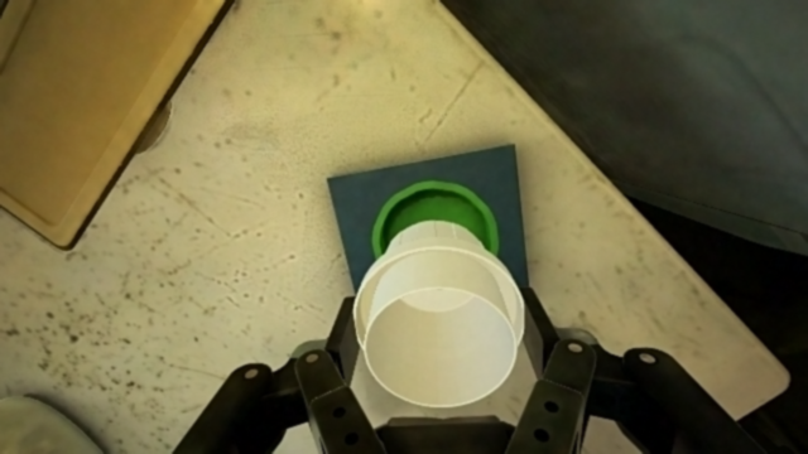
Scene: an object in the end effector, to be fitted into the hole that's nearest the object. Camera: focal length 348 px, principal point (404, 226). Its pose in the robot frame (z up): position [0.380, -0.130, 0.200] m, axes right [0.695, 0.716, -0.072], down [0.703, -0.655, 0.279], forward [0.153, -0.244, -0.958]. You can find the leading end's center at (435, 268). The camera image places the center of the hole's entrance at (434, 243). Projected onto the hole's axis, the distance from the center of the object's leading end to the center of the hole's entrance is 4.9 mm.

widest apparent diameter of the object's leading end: 106 px
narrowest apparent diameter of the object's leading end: 91 px
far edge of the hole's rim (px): (436, 294)
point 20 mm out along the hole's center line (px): (435, 256)
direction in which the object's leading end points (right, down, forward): [0.06, -0.38, 0.92]
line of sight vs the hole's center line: 19°
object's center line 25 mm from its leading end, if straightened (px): (435, 288)
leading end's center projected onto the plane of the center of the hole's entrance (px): (434, 264)

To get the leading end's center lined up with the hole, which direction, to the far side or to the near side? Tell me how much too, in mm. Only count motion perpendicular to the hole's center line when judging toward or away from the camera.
13 mm to the near side

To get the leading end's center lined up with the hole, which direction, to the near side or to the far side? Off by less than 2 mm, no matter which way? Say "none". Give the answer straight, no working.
near side

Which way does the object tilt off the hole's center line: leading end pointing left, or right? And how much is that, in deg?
0°

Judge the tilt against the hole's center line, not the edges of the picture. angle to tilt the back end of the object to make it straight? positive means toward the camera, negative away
+6°

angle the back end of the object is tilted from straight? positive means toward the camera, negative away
-6°

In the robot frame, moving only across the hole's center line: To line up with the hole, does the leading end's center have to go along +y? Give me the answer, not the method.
yes

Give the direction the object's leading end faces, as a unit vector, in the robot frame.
[-0.09, 0.07, -0.99]

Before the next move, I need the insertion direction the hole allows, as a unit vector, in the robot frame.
[0.00, 0.00, -1.00]

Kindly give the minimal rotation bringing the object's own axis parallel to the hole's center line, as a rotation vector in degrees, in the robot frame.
[-4, -5, 0]
